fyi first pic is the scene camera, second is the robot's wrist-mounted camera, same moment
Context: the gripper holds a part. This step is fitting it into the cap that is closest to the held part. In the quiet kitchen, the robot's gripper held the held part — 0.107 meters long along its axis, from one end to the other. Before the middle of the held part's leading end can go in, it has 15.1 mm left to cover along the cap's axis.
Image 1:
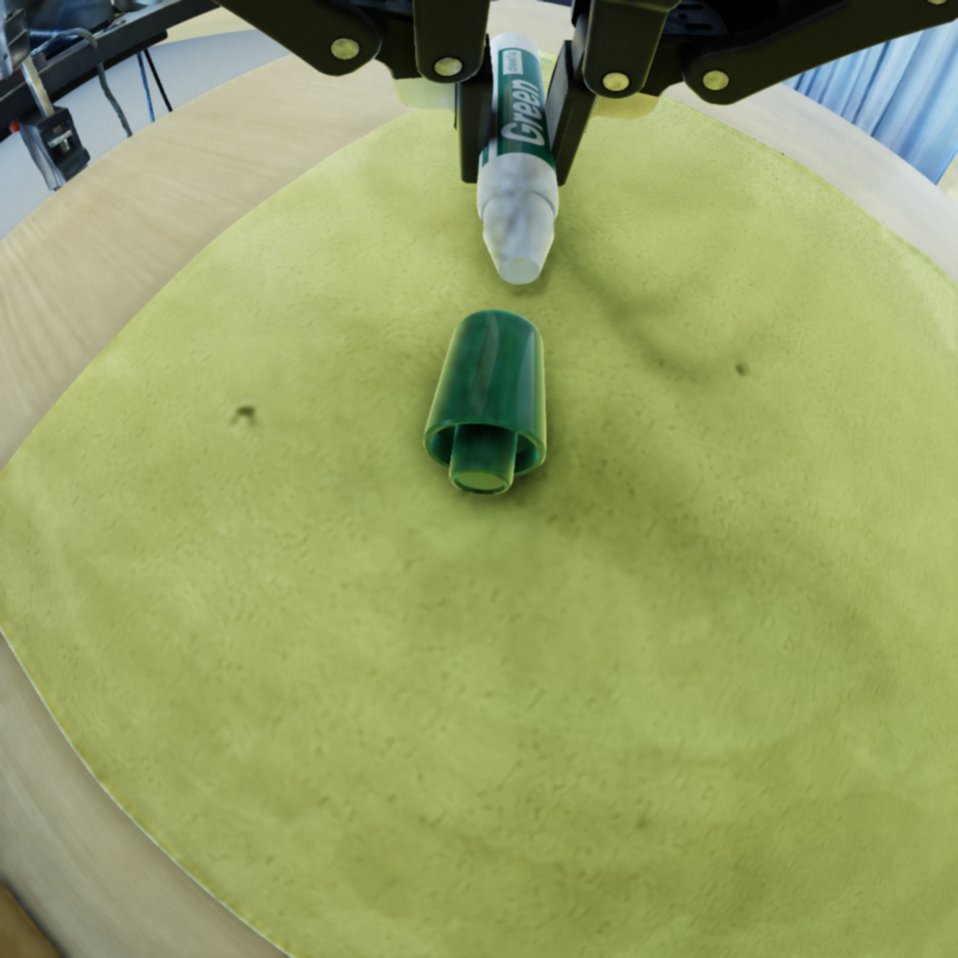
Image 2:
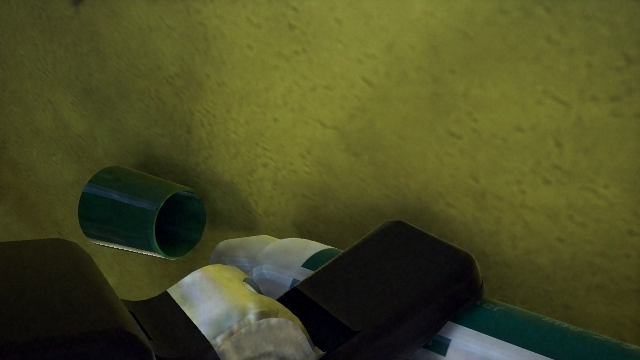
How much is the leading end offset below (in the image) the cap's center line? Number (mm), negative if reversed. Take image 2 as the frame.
4.5
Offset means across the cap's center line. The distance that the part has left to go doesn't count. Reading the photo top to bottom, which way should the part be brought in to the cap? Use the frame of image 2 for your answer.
Toward the top
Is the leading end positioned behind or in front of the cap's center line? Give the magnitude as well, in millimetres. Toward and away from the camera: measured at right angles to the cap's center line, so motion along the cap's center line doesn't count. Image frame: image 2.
0.4 mm in front
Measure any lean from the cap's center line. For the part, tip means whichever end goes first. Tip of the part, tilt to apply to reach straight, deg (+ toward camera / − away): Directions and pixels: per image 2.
9.2°
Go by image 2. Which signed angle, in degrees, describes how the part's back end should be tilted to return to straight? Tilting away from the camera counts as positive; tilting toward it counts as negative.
+9.2°
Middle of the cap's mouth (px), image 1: [498, 339]
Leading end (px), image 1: [519, 271]
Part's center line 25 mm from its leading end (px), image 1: [517, 190]
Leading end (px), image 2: [225, 259]
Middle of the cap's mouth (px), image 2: [180, 224]
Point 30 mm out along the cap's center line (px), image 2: [291, 253]
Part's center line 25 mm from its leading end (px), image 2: [311, 293]
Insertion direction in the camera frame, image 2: [-0.81, -0.15, 0.56]
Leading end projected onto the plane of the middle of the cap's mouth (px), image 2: [173, 243]
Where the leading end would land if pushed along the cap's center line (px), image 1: [513, 327]
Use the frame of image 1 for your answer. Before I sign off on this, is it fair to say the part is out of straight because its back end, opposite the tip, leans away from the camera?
No
